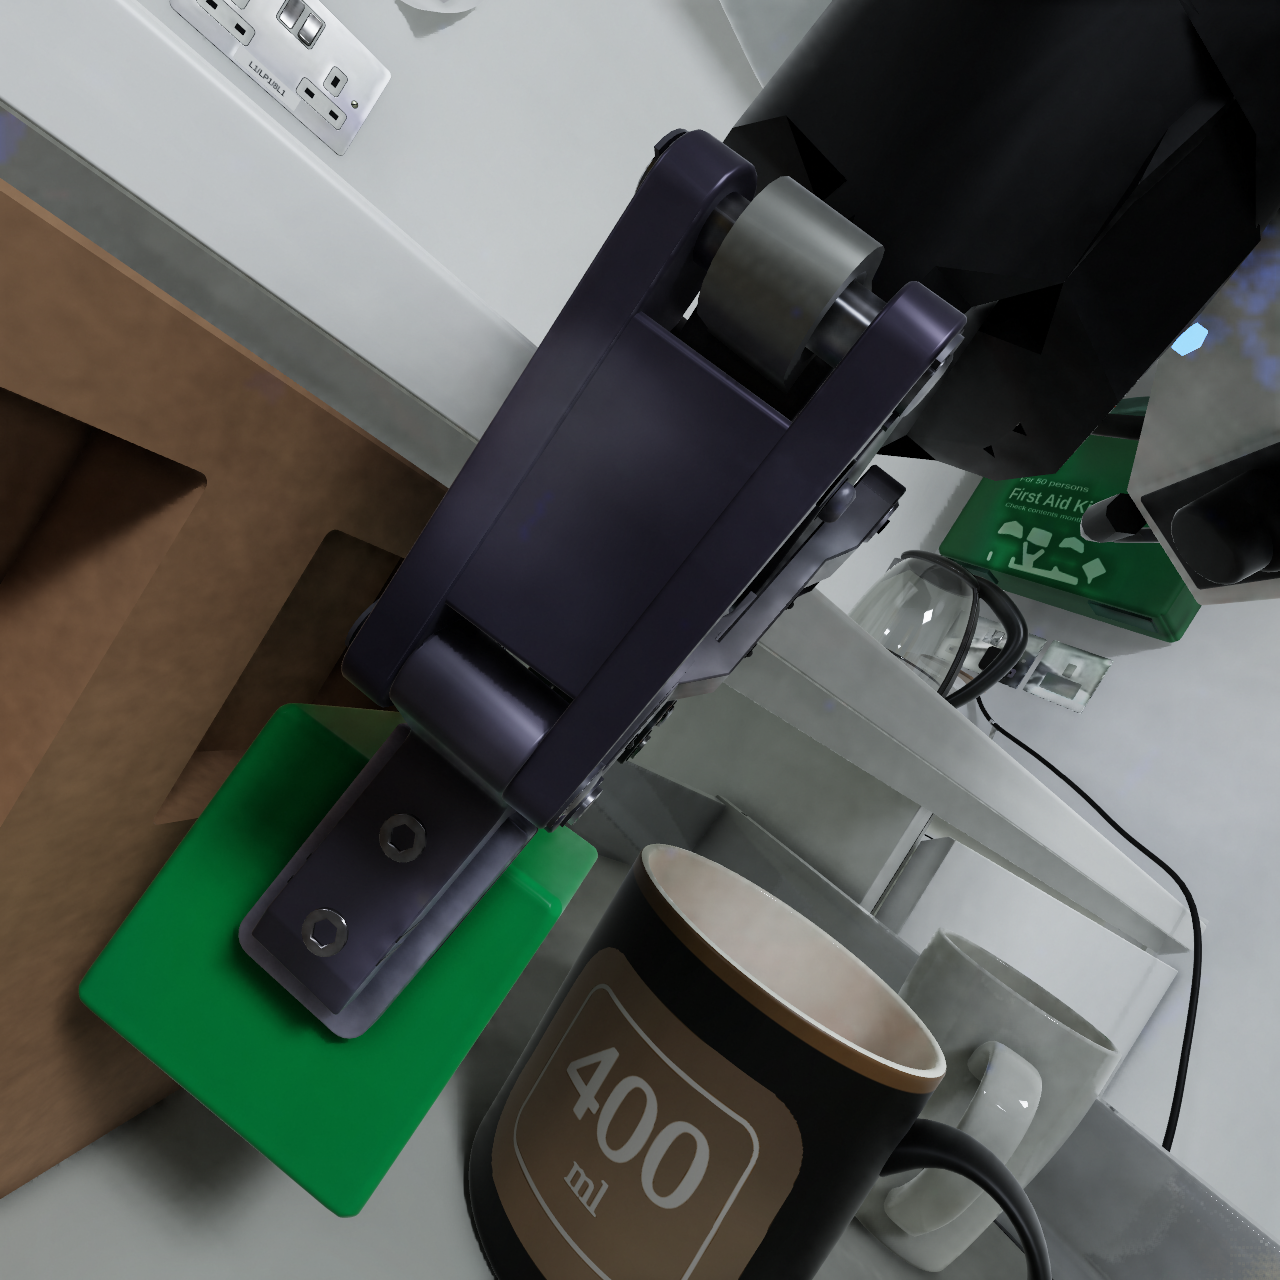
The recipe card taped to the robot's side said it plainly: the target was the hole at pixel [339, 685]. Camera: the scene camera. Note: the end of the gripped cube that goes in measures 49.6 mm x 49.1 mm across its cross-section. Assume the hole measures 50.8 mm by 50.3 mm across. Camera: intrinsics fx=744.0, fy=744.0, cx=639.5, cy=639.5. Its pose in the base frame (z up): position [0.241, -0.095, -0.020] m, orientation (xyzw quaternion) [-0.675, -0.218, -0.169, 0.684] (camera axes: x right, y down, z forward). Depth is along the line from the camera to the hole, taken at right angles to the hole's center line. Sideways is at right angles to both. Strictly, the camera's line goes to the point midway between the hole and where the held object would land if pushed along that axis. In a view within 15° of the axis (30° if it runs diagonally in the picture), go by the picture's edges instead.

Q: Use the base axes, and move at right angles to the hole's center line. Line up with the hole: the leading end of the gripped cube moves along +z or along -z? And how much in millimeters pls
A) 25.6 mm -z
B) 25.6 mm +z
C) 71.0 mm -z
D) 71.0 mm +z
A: B

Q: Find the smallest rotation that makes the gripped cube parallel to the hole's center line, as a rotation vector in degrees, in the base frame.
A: [0, -2, -6]

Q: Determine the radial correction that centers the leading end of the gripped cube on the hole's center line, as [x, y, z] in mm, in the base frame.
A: [0.5, 3.2, 25.6]

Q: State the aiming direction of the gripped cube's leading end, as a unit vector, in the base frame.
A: [-1.00, 0.04, 0.04]

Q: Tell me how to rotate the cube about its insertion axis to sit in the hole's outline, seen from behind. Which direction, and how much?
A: Counterclockwise, 5.2 degrees

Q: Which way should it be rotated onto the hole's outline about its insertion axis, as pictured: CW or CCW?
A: CCW

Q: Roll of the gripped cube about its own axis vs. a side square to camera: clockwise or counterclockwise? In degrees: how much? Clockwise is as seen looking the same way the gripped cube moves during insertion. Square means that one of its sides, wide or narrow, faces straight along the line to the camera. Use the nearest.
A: 22.4° counterclockwise

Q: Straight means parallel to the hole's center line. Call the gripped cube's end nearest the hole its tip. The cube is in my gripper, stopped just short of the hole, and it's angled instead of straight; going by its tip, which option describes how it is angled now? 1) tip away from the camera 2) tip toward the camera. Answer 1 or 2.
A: 2

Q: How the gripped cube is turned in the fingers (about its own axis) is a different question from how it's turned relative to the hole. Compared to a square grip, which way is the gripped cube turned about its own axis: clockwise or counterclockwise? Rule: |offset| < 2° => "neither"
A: clockwise
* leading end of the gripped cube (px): [269, 823]
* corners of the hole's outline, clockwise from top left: [331, 527], [472, 587], [346, 792], [147, 826]
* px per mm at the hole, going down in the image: 5.9
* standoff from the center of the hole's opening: 4.2 mm
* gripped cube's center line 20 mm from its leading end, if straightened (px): [356, 892]
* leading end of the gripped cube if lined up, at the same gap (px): [357, 697]
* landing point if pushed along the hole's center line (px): [251, 809]
